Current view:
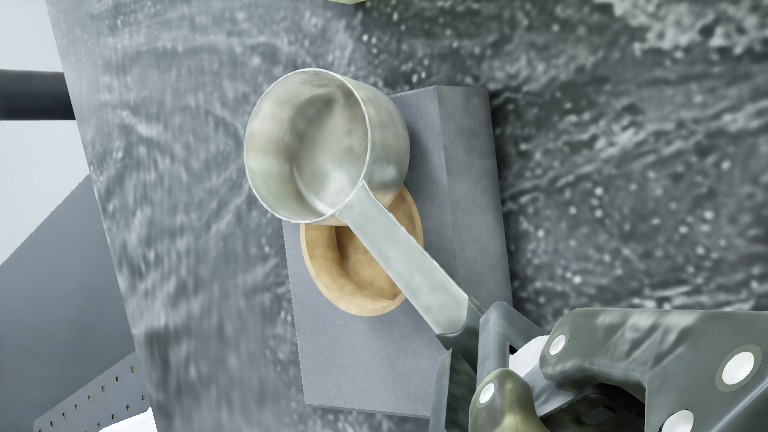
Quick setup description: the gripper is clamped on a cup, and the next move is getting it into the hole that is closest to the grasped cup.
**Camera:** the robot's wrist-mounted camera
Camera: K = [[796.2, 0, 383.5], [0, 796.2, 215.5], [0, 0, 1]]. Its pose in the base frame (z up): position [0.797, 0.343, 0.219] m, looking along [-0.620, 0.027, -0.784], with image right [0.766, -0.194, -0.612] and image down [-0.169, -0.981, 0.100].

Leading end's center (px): (351, 155)
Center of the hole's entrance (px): (357, 237)
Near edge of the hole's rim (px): (416, 232)
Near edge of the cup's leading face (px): (412, 147)
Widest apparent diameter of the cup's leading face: 138 px
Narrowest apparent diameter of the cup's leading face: 114 px
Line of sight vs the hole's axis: 40°
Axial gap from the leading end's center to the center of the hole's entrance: 9 mm
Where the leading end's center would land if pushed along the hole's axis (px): (369, 154)

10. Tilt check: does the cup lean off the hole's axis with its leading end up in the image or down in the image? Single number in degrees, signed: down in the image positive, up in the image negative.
+8

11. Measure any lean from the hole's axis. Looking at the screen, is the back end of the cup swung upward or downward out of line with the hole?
upward

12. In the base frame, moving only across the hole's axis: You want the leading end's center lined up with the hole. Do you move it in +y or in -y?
-y

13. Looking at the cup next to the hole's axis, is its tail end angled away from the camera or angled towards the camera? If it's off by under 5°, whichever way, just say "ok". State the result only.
Towards

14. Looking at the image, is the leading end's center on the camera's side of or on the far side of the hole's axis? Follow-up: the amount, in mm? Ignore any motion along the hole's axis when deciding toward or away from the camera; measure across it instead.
Camera's side, 9 mm

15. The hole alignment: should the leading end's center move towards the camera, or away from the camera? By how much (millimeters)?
Away, 9 mm

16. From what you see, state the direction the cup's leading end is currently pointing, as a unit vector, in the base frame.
[-0.15, -0.12, -0.98]

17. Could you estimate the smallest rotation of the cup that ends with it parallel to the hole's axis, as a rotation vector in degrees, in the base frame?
[7, -9, 0]
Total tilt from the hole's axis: 11°
